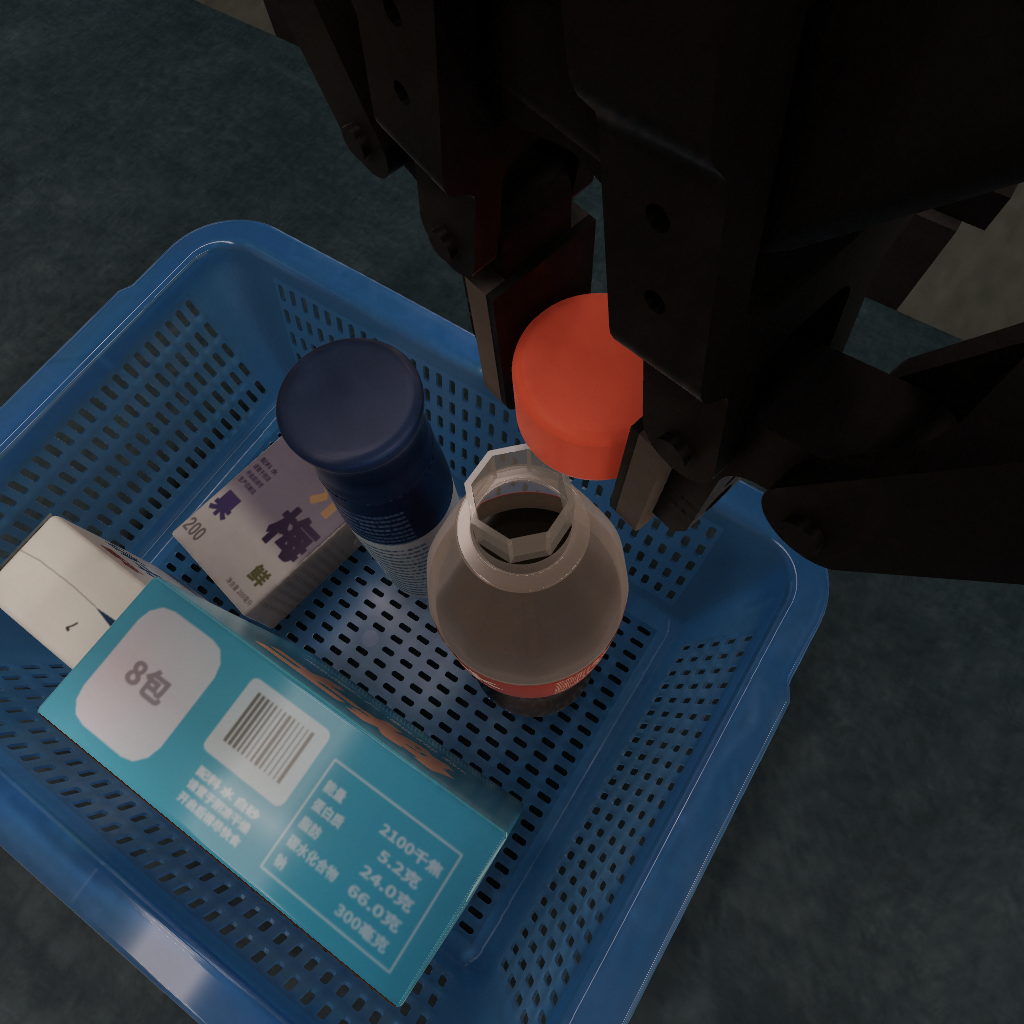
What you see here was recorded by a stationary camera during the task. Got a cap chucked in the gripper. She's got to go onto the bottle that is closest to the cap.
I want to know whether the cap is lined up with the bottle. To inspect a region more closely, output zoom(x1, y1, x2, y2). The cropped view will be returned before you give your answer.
zoom(370, 220, 800, 650)
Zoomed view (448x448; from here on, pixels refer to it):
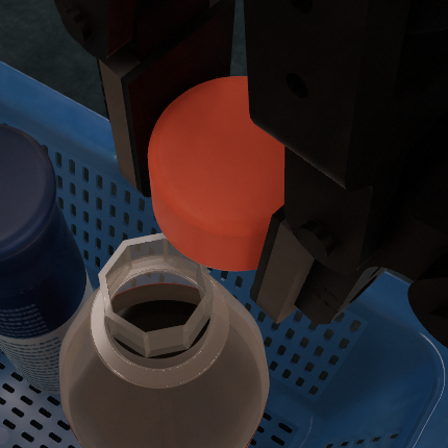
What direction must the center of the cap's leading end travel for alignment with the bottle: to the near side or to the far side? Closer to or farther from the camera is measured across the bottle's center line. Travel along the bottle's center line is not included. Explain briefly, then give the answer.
Lower end at (234, 199), bottle at (155, 284)
Gap along the axis ≈ 22.3 mm
Pushed straight on, it lands at (226, 251)
Its miss has a component of 34.5 px to the far side
Scale that way ≈ 4.44 px/mm
Offset = 34.5 / 4.44 = 7.8 mm
Answer: near side
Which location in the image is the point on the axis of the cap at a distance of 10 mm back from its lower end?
(237, 169)
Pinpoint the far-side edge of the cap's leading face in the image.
(235, 130)
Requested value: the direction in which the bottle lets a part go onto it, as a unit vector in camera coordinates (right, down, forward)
[0.04, 0.35, 0.93]
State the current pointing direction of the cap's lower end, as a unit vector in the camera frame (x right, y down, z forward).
[0.06, 0.35, 0.93]
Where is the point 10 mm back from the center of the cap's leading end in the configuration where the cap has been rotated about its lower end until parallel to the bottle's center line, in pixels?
(238, 169)
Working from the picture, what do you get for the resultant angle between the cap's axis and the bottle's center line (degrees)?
1
